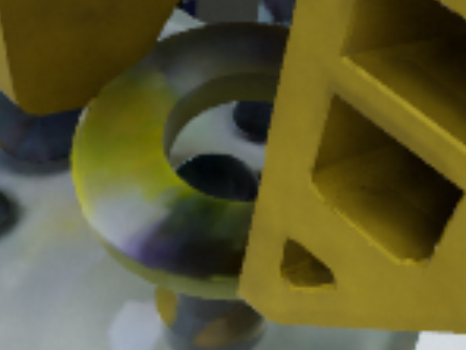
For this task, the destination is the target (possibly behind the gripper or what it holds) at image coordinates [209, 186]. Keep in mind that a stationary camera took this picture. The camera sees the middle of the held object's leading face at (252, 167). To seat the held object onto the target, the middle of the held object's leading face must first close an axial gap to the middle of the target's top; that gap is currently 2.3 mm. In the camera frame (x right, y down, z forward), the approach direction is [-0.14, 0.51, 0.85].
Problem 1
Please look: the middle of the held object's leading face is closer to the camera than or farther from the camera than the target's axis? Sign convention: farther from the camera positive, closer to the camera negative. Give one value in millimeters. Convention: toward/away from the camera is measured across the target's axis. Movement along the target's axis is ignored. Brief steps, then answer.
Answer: Lower end at (252, 167), target at (209, 186)
Gap along the axis ≈ 2.3 mm
Pushed straight on, it lands at (252, 179)
Its miss has a component of 6.2 px farther from the camera
Scale that way ≈ 7.28 px/mm
Offset = 6.2 / 7.28 = 0.9 mm
Answer: 0.9
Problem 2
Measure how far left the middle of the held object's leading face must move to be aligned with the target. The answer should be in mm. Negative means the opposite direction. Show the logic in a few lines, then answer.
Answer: Lower end at (252, 167), target at (209, 186)
Gap along the axis ≈ 2.3 mm
Pushed straight on, it lands at (252, 179)
Its miss has a component of 43.5 px right
Scale that way ≈ 9.03 px/mm
Offset = 43.5 / 9.03 = 4.8 mm
Answer: 4.8
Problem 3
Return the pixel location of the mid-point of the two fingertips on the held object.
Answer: (173, 193)
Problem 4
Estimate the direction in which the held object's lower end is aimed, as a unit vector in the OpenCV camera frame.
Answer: [-0.13, 0.50, 0.86]
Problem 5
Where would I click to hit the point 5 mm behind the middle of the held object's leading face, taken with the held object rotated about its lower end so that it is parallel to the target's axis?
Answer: (252, 139)
